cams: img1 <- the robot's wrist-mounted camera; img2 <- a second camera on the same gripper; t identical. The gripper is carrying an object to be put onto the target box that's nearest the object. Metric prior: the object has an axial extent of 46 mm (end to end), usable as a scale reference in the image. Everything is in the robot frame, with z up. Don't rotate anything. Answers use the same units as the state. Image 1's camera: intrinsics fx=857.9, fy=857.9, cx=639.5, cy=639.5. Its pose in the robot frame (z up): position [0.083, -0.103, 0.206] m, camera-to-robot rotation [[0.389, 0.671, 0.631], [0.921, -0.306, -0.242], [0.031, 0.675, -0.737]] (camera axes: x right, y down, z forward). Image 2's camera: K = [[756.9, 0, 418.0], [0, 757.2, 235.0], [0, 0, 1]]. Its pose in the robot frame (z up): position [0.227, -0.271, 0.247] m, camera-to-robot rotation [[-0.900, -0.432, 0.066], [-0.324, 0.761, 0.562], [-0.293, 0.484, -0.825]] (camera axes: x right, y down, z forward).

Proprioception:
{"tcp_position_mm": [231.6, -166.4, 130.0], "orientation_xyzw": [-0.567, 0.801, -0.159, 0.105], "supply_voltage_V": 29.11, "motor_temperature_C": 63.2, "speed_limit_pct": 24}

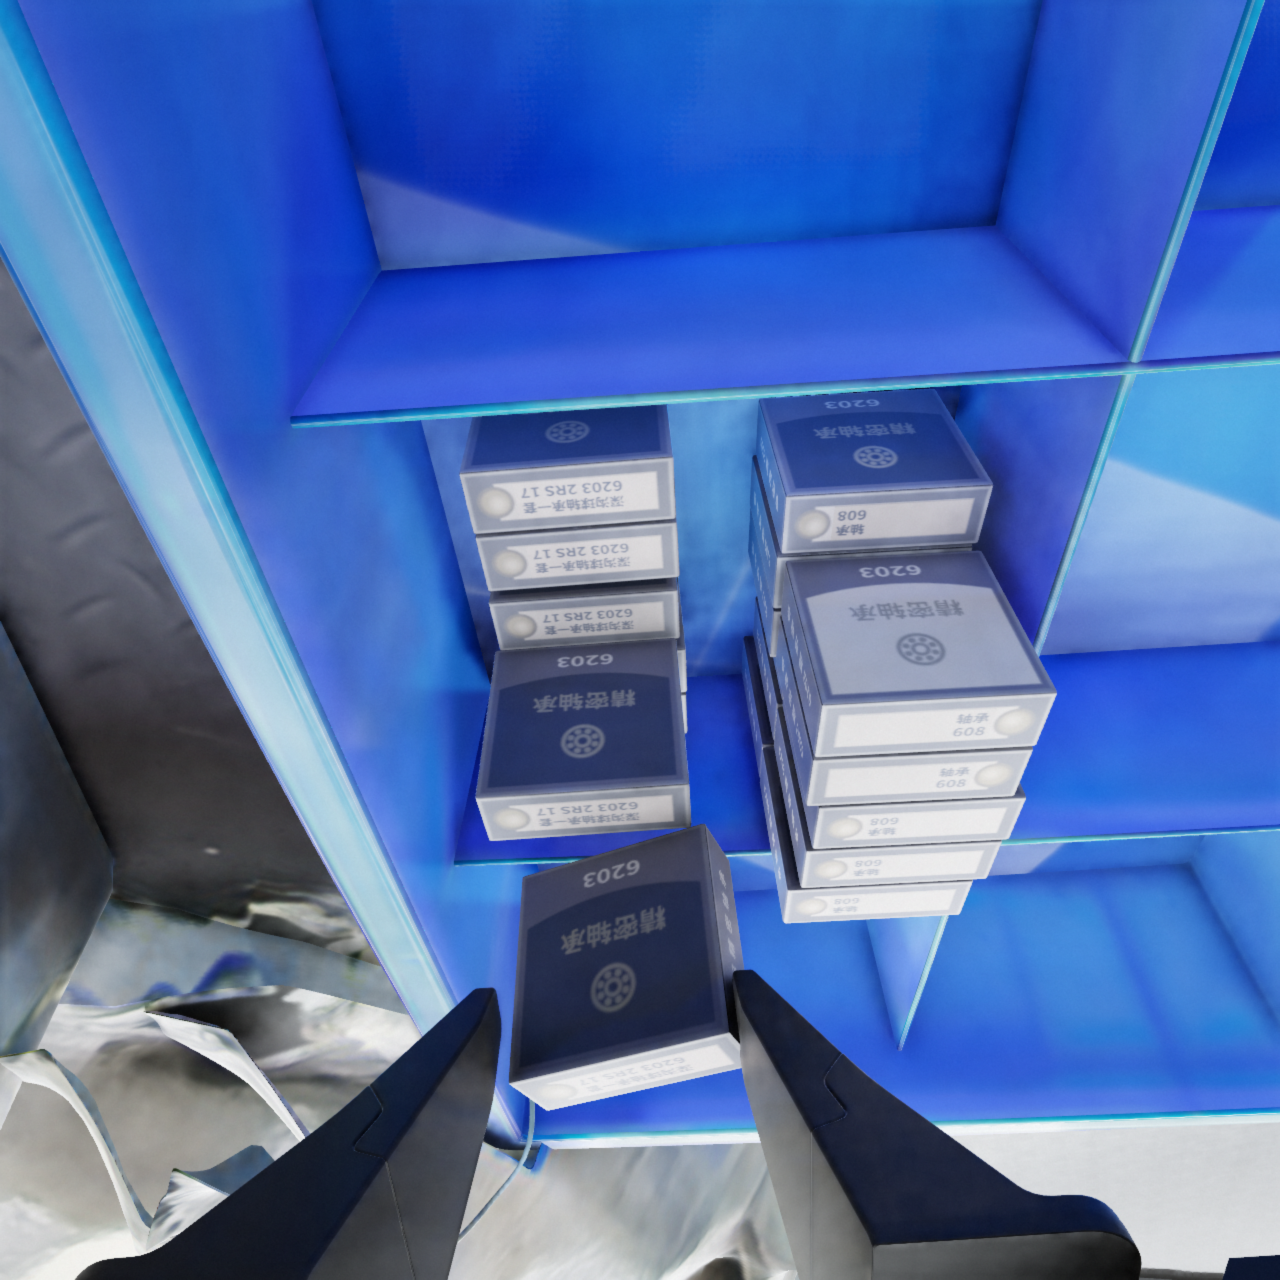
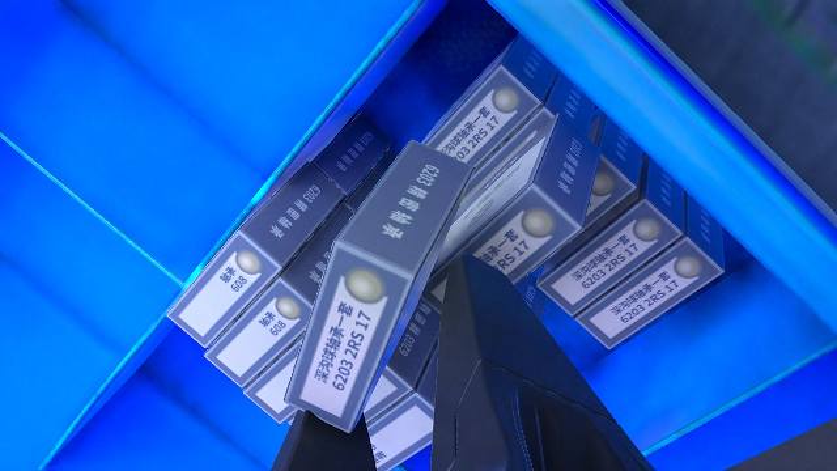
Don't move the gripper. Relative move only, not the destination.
[0.0, 0.0, 0.0]
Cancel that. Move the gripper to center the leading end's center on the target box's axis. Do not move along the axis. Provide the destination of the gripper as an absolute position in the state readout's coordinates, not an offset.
[231.4, -171.7, 130.0]
